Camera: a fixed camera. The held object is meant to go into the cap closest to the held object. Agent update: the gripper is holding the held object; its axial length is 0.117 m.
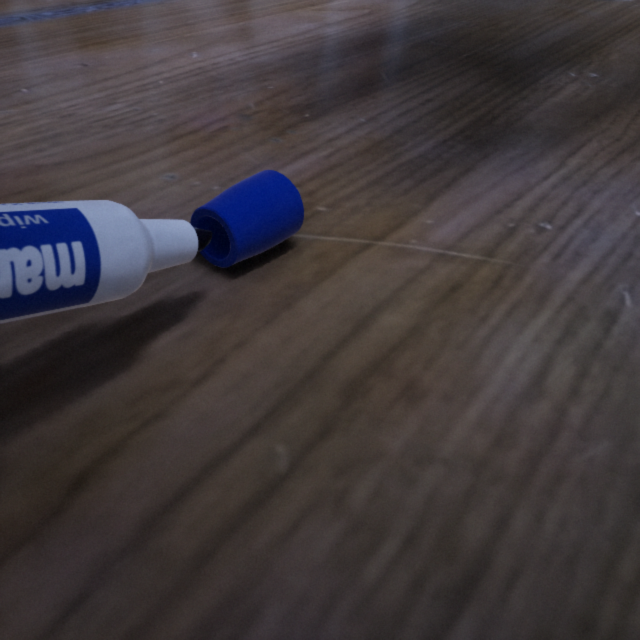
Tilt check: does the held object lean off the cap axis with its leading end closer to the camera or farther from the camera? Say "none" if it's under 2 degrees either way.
Farther

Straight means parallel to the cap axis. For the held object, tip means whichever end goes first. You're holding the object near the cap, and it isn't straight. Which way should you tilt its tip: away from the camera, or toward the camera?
toward

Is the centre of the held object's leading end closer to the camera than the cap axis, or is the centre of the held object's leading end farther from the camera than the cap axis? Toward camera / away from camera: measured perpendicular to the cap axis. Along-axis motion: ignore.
Closer

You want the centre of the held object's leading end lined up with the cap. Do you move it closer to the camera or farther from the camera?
Farther
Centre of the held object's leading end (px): (210, 240)
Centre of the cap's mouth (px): (212, 238)
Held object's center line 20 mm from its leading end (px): (138, 249)
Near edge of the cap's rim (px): (225, 231)
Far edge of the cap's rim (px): (200, 244)
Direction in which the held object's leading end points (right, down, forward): [0.55, -0.19, 0.81]
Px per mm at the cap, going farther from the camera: 2.6
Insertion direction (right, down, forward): [0.59, -0.46, 0.66]
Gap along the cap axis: 7.0 mm
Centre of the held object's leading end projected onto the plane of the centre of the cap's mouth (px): (232, 228)
